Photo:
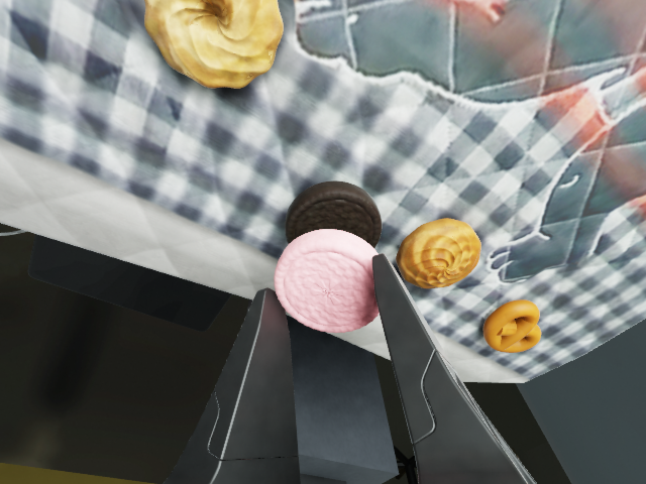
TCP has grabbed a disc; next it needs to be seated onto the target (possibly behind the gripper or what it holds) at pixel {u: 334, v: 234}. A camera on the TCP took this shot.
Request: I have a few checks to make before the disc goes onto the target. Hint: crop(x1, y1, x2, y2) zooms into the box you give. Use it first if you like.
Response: crop(260, 140, 450, 330)
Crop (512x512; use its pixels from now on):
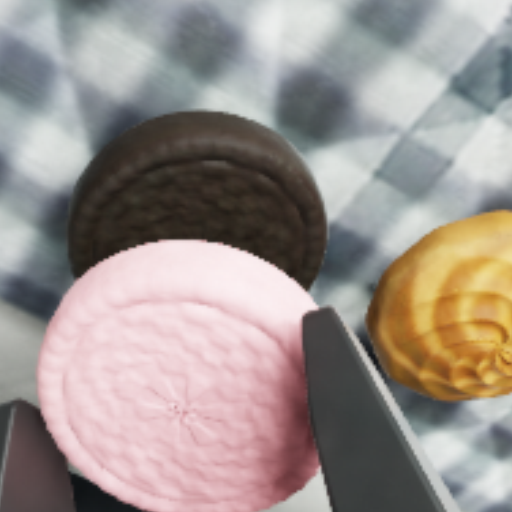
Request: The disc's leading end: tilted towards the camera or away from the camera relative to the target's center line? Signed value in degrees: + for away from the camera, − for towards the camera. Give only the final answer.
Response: 9
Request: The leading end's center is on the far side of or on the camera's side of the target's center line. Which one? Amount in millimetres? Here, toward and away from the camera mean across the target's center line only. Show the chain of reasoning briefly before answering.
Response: Leading end at (194, 365), target at (199, 256)
Gap along the axis ≈ 25.3 mm
Pushed straight on, it lands at (180, 256)
Its miss has a component of 2.5 px towards the camera
Scale that way ≈ 5.14 px/mm
Offset = 2.5 / 5.14 = 0.5 mm
=> Camera's side, 0.5 mm
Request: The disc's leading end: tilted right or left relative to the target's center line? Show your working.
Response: Leading end at (194, 365)
10 mm back along its center line: (182, 411)
If it were straight, that would be at (201, 419)
The difference has a component of 18.0 px left
At about 7.96 px/mm, that's 18.0 / 7.96 = 2.3 mm
Its back end leans asin(2.3 / 10) = 13° that way, so its leading end points right
=> Right
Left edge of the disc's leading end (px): (56, 366)
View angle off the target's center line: 36 degrees
